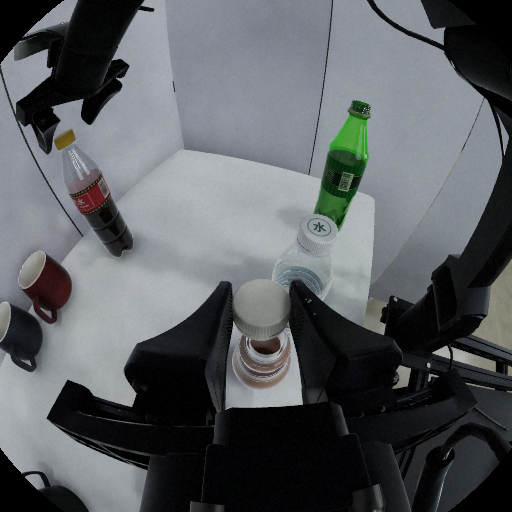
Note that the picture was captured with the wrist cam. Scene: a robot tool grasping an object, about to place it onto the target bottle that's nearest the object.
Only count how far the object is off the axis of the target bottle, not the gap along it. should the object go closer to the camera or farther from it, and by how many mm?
closer to the camera, 9.6 mm

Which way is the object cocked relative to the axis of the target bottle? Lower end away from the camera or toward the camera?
toward

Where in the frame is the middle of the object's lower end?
(261, 315)

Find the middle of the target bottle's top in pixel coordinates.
(266, 337)

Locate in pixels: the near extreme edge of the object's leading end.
(256, 340)

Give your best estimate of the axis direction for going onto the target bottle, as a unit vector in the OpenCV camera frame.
[-0.01, 0.59, 0.81]

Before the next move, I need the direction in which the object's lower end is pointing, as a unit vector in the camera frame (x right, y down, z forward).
[0.00, 0.72, 0.69]

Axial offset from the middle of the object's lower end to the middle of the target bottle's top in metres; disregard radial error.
0.0108 m

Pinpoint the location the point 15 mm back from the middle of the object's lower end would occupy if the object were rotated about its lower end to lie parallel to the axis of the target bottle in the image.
(261, 305)

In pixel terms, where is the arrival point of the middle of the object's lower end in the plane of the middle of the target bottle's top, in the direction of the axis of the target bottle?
(260, 321)
